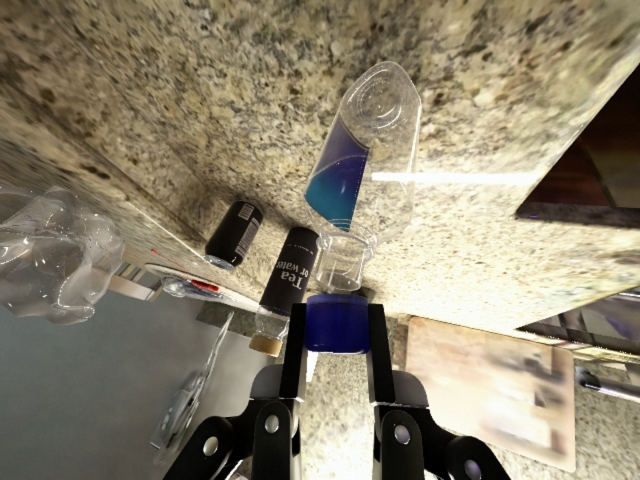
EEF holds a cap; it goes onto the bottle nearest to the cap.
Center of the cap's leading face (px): (337, 300)
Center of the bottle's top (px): (336, 281)
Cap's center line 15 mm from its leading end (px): (337, 332)
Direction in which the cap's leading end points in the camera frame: [0.04, -0.89, 0.45]
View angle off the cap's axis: 79 degrees
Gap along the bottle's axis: 9.5 mm
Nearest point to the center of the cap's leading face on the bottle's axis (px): (332, 298)
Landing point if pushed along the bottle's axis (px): (341, 282)
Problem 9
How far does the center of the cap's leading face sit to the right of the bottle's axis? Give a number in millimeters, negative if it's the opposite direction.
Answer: 2.6
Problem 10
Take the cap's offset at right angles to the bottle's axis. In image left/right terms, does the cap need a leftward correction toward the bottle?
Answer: Yes
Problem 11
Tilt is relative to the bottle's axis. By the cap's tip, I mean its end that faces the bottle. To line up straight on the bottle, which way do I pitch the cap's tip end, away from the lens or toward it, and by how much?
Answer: Away from the lens, 3°
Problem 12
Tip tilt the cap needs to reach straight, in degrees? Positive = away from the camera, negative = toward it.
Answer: +3°
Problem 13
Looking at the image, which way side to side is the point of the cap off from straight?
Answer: Left
